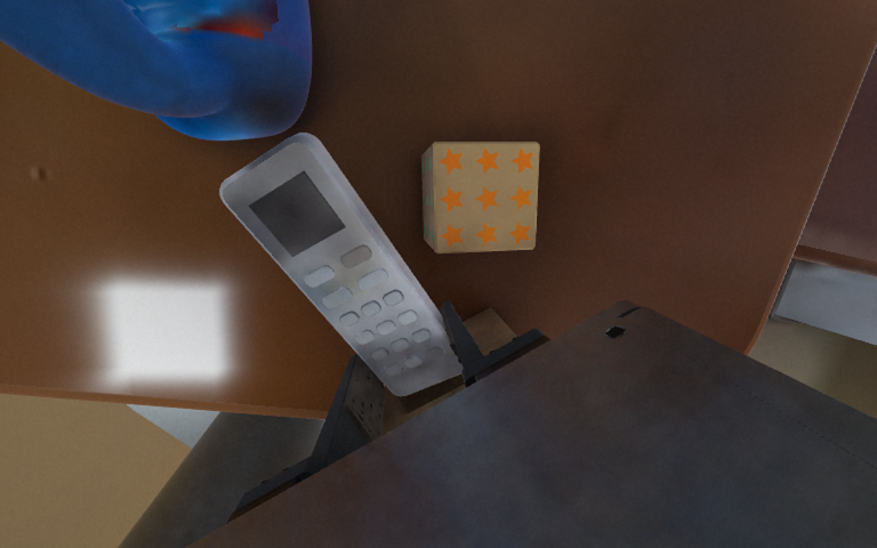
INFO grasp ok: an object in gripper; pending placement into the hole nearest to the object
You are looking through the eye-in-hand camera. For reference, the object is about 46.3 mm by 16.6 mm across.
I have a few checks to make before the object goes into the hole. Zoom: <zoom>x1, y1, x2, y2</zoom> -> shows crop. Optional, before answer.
<zoom>110, 40, 550, 480</zoom>
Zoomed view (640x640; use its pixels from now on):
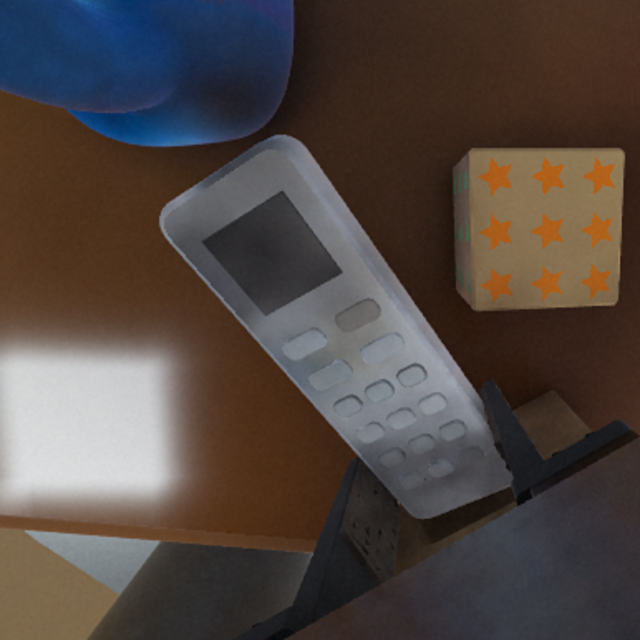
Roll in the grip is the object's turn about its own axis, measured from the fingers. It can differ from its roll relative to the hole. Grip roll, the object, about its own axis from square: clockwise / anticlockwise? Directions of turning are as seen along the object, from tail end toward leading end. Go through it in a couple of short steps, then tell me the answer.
Across its leading end, its midline runs from (425, 509) to (519, 470)
Square in the fingers, that would run from (425, 517) to (517, 463)
So it's rolled about 12° clockwise
Answer: clockwise
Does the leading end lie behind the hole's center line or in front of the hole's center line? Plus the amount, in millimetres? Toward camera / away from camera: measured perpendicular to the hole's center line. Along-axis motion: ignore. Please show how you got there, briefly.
Leading end at (471, 490), hole at (475, 504)
Gap along the axis ≈ 3.5 mm
Pushed straight in, it lands at (475, 497)
Its miss has a component of 5.9 px away from the viewer
Scale that way ≈ 1.41 px/mm
Offset = 5.9 / 1.41 = 4.2 mm
Answer: 4.2 mm behind
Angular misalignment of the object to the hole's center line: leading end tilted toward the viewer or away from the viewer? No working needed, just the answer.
away
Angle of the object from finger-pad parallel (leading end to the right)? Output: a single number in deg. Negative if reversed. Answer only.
1
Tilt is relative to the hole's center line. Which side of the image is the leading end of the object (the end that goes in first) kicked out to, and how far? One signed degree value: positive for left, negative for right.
-7°
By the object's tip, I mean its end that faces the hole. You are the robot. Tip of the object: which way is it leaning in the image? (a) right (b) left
a
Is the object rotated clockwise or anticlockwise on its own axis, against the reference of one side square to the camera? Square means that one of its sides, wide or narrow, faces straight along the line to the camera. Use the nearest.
clockwise
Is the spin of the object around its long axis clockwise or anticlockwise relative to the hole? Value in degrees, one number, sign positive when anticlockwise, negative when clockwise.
-15
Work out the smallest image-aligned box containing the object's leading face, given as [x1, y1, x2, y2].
[424, 462, 519, 520]
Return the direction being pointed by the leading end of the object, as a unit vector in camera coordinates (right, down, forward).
[0.48, 0.75, 0.45]
